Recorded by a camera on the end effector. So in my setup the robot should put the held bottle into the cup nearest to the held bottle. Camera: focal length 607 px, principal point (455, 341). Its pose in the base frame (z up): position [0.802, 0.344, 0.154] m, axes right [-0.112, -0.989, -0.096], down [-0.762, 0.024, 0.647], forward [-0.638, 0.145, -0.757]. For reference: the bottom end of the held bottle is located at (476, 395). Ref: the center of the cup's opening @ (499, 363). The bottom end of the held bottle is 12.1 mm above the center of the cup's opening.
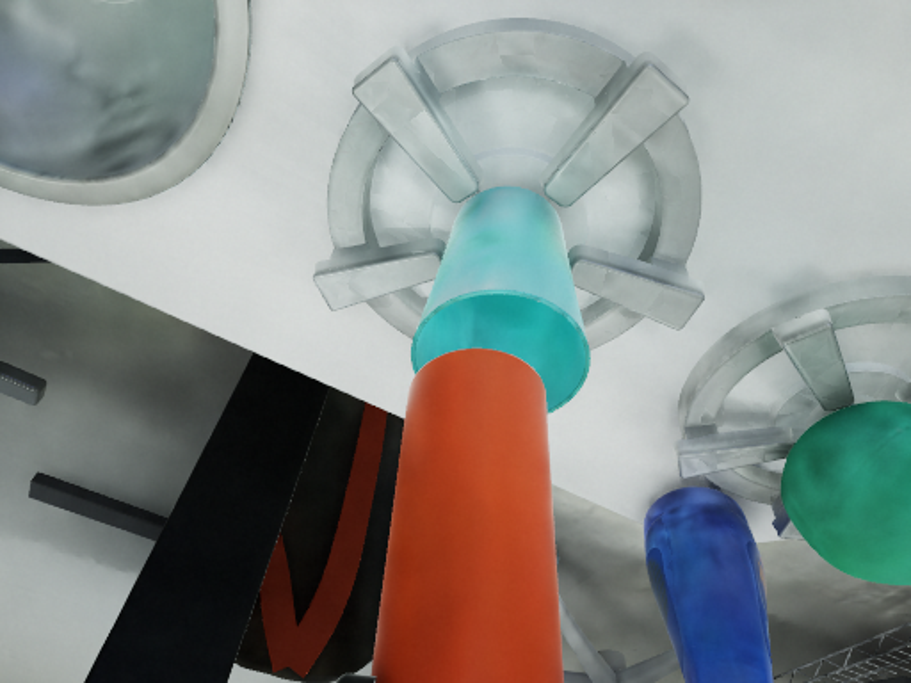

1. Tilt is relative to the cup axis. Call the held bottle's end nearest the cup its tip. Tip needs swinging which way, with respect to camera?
Away from the camera.

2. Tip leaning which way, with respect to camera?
Toward the camera.

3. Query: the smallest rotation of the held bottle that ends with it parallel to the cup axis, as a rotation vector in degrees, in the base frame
[-4, 2, 0]

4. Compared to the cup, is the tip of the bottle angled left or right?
Left.

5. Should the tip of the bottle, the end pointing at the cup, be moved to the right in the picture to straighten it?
Yes

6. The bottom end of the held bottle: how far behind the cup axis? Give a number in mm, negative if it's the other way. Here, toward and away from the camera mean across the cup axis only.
1

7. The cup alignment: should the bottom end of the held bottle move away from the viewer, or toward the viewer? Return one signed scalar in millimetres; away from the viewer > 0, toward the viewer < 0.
-1

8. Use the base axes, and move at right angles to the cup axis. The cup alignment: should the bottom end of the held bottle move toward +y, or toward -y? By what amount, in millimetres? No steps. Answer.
5 mm -y
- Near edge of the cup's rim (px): (505, 294)
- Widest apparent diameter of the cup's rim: 170 px
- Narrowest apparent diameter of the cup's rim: 125 px
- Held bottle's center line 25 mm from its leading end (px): (477, 476)
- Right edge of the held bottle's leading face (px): (544, 397)
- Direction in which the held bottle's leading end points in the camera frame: [0.02, -0.67, 0.74]
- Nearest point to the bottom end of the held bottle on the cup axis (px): (497, 395)
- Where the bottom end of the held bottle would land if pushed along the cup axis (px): (479, 363)
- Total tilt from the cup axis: 4.6°
